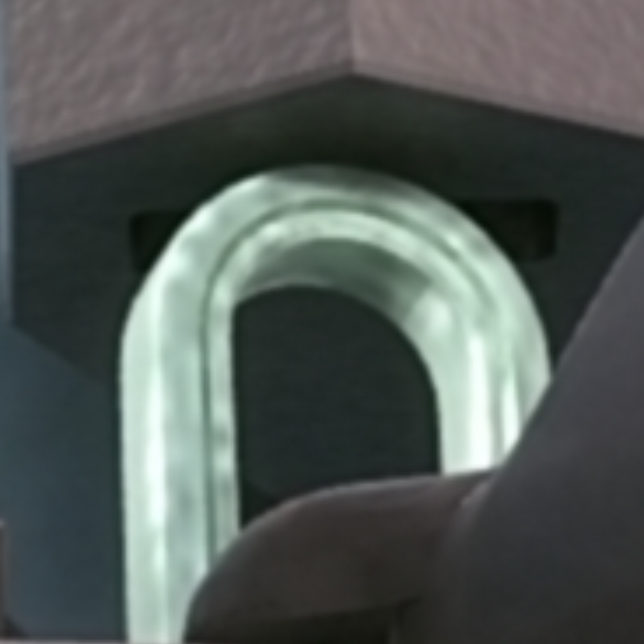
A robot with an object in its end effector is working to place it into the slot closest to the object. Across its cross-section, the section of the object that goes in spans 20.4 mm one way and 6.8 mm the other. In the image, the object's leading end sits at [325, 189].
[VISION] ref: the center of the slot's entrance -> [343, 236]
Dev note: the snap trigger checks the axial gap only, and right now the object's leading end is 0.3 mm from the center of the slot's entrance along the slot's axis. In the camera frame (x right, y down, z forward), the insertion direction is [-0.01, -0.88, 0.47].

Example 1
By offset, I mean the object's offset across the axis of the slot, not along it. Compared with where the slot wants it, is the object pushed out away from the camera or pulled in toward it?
Pulled in

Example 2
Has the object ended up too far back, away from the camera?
No

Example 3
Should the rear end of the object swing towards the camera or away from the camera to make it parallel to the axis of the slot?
Away

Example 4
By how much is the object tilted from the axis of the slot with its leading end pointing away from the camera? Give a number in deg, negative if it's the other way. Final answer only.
2

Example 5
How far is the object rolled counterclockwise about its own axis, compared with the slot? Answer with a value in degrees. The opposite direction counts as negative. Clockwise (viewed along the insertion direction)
-16

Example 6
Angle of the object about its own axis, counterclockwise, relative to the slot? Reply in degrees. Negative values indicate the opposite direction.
-16
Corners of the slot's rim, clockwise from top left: [129, 210], [561, 197], [554, 262], [127, 274]
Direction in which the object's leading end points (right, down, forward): [0.00, -0.86, 0.50]
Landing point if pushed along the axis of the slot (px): [325, 183]
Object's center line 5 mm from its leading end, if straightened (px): [331, 282]
